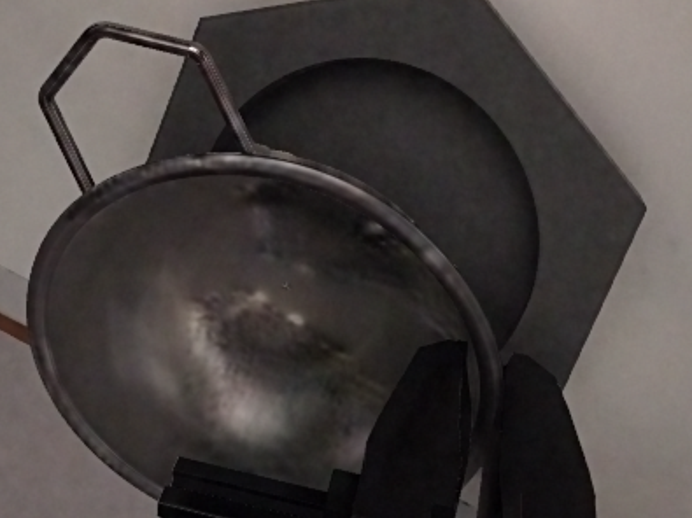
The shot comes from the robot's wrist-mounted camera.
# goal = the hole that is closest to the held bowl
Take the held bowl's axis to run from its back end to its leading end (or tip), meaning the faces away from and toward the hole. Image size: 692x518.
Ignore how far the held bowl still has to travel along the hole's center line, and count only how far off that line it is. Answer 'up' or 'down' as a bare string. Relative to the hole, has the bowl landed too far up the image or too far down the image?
down
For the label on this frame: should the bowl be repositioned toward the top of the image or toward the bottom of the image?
Top
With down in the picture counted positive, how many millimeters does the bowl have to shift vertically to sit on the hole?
-8.3 mm
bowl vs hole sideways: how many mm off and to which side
11.5 mm, left
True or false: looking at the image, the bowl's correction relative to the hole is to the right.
True
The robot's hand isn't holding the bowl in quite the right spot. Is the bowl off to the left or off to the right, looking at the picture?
It's off to the left.
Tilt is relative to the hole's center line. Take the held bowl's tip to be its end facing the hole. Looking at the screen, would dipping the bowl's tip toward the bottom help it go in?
Yes
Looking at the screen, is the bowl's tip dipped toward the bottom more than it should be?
No
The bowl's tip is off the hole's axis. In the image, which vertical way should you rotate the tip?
Down
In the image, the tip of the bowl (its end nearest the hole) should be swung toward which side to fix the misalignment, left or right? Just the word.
right
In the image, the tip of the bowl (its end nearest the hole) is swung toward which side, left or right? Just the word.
left
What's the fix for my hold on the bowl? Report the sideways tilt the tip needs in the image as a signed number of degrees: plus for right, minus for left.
2°
